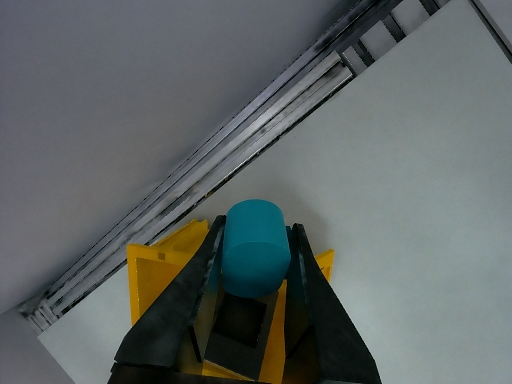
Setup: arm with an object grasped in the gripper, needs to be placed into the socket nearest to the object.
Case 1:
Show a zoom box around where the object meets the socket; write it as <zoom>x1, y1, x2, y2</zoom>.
<zoom>150, 184, 350, 384</zoom>
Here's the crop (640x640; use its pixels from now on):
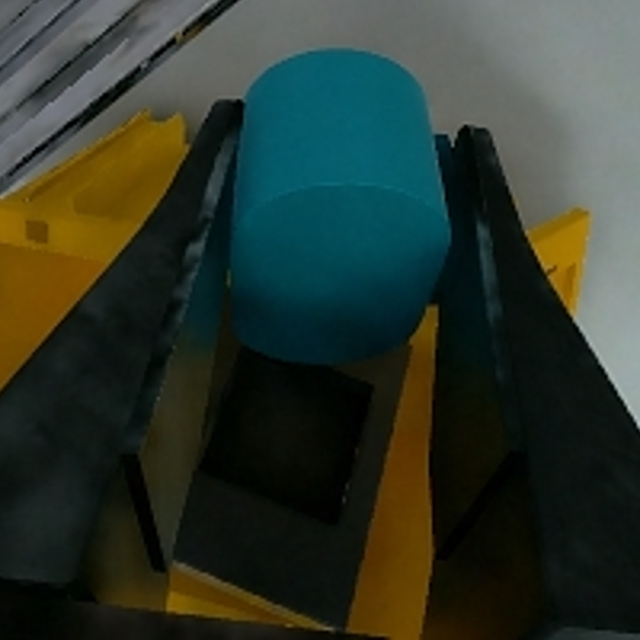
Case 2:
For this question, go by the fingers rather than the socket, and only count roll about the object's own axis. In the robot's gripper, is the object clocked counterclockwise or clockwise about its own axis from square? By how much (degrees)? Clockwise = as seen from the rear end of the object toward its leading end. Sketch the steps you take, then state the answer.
Across its leading end, its midline runs from (285, 294) to (350, 295)
Square in the fingers, that would run from (285, 291) to (350, 299)
So it's rolled about 6° counterclockwise
Final answer: counterclockwise, 6°
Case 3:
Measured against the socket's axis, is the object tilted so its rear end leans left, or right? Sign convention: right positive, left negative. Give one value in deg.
1
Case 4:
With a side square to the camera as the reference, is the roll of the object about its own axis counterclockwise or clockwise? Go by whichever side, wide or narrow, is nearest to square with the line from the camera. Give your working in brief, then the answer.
Across its leading end, its midline runs from (285, 294) to (350, 295)
Square to the camera, that would run from (286, 289) to (349, 301)
So it's rolled about 10° counterclockwise
Final answer: counterclockwise
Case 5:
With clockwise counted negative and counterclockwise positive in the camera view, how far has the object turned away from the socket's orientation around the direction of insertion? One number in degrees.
+19°
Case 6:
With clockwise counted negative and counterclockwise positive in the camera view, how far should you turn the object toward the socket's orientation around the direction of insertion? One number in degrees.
-19°
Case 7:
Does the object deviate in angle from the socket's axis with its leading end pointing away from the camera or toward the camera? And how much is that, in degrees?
toward, 4°
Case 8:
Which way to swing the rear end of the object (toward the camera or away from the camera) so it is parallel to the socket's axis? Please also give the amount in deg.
toward, 4°
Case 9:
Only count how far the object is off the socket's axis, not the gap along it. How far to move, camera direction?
10.0 mm toward the camera.
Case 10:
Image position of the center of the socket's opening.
(287, 424)
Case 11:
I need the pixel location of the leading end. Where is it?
(317, 295)
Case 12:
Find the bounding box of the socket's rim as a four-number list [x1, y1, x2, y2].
[191, 337, 374, 527]
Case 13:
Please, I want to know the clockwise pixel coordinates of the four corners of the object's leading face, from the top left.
(286, 234), (347, 236), (353, 365), (283, 364)
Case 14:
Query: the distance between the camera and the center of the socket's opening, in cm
23.1 cm
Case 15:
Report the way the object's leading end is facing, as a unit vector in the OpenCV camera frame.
[-0.10, 0.76, 0.64]
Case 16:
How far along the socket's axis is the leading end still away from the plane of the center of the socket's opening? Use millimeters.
Hard to tell from this far: probably 46 to 70 mm. A closer look would settle it.
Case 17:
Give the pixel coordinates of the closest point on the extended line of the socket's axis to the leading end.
(296, 336)
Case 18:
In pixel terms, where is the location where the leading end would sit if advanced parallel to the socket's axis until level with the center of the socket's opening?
(303, 389)
